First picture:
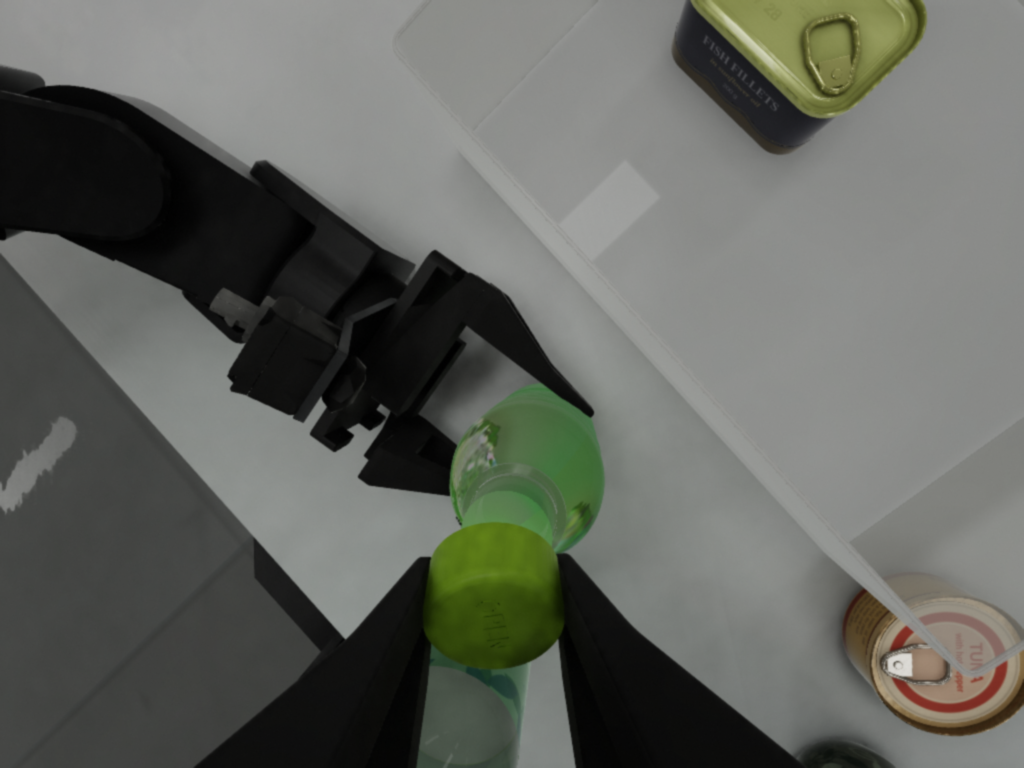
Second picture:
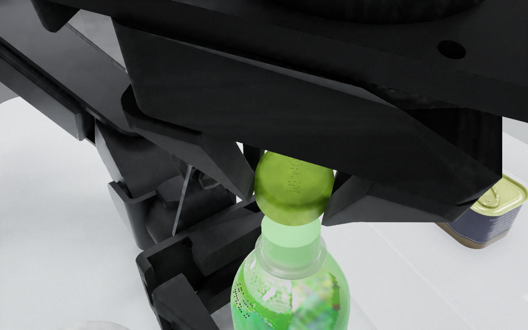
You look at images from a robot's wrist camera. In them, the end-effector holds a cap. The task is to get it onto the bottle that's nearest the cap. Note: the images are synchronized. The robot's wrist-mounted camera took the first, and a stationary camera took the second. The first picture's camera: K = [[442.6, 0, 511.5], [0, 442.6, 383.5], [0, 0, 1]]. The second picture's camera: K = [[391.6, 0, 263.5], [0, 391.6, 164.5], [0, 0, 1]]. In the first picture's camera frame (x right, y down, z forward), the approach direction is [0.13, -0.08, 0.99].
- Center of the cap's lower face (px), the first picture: [494, 572]
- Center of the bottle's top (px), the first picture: [506, 536]
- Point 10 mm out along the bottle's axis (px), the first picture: [500, 552]
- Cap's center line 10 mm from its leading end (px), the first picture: [494, 610]
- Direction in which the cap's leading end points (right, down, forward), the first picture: [-0.03, -0.42, 0.91]
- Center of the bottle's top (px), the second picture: [291, 224]
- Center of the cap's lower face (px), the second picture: [292, 190]
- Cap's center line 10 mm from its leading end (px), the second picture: [294, 178]
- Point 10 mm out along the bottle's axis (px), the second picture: [291, 207]
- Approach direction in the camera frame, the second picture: [0.02, 0.80, 0.60]
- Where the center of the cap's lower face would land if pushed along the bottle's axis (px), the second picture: [291, 225]
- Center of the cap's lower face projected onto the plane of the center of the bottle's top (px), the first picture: [506, 537]
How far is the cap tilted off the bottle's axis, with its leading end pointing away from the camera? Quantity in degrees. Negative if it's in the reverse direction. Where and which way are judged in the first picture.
-17
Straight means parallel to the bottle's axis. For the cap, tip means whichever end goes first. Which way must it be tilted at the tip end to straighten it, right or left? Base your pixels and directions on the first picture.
right
